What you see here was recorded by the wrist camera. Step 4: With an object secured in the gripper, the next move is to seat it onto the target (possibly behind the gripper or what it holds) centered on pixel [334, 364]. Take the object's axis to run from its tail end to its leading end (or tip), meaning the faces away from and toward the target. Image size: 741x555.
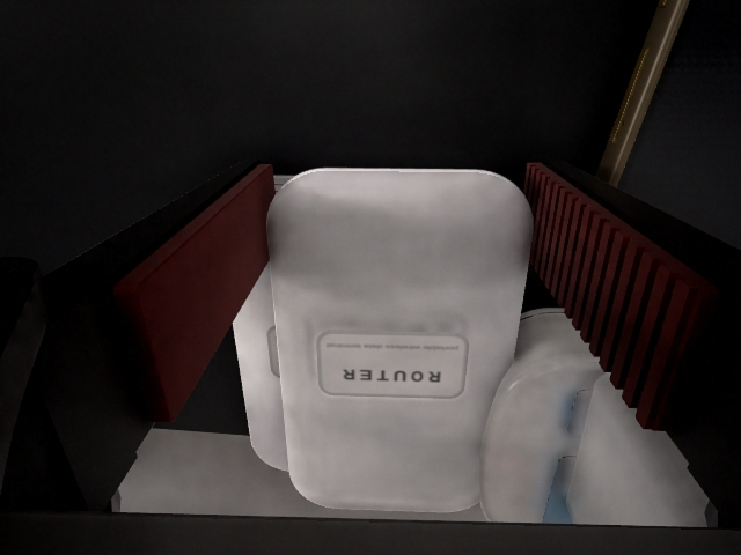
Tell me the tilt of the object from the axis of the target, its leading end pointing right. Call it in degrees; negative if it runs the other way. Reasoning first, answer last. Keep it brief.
Leading end at (394, 368)
10 mm back along its center line: (394, 391)
If it were straight, that would be at (394, 393)
The difference has a component of 0.3 px left
At about 3.91 px/mm, that's 0.3 / 3.91 = 0.1 mm
Its tail end leans asin(0.1 / 10) = 1° that way, so its leading end points right
Answer: +1
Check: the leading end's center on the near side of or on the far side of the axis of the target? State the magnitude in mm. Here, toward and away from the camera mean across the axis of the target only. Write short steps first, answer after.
Leading end at (394, 368), target at (334, 364)
Gap along the axis ≈ 14.5 mm
Pushed straight on, it lands at (393, 337)
Its miss has a component of 31.2 px to the near side
Scale that way ≈ 2.6 px/mm
Offset = 31.2 / 2.6 = 12.0 mm
Answer: Near side, 12.0 mm
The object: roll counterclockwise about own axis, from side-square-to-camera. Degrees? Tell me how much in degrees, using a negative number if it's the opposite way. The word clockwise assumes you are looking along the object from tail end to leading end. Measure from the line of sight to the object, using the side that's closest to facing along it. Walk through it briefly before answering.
Across its leading end, its midline runs from (279, 365) to (510, 371)
Square to the camera, that would run from (280, 368) to (511, 367)
So it's rolled about 2° clockwise
Answer: -2
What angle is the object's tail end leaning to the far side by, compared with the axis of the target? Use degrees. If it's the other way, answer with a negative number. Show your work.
Leading end at (394, 368)
10 mm back along its center line: (394, 391)
If it were straight, that would be at (394, 393)
The difference has a component of 2.0 px to the near side
At about 2.98 px/mm, that's 2.0 / 2.98 = 0.7 mm
Its tail end leans asin(0.7 / 10) = 4° that way, so its leading end points to the far side
Answer: -4
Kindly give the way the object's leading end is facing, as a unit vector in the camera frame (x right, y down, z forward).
[0.04, -0.41, 0.91]
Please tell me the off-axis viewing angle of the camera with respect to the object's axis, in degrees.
36 degrees
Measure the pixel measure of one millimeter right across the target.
3.2
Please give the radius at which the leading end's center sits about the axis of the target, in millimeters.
21.4 mm
